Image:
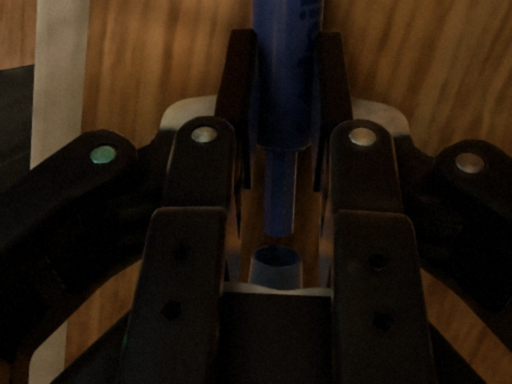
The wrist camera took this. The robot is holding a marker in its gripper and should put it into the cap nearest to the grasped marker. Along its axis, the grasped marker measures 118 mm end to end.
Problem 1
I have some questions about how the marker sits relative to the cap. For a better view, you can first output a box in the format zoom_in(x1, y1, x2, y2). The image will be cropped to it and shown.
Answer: zoom_in(210, 110, 390, 290)
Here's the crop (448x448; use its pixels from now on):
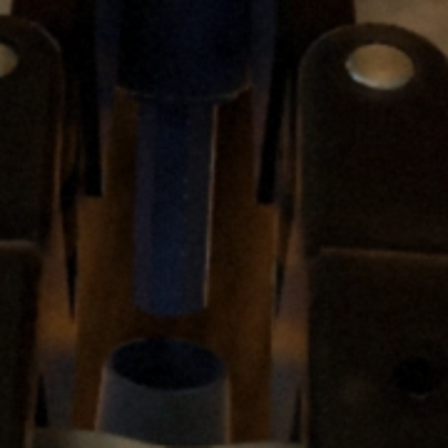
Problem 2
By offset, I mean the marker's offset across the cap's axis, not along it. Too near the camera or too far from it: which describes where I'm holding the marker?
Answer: Too far from it.
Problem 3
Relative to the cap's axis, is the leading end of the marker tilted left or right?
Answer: Right
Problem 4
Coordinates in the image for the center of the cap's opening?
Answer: (166, 363)
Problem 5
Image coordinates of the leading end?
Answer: (170, 301)
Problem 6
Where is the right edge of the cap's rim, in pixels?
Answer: (223, 367)
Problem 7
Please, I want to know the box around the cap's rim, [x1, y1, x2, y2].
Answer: [110, 338, 222, 390]
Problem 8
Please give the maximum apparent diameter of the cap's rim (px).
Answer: 112 px
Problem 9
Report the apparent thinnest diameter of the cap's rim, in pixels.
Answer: 50 px
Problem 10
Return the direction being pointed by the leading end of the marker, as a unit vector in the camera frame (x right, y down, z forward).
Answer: [-0.02, 0.94, 0.33]
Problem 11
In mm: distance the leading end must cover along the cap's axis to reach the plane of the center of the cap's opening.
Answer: 7.3 mm
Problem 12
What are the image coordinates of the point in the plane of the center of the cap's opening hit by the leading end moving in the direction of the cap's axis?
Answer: (166, 356)
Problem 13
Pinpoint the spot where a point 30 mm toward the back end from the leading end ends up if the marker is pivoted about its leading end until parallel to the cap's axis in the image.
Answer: (187, 50)
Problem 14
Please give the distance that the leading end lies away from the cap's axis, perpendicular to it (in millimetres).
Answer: 1.8 mm
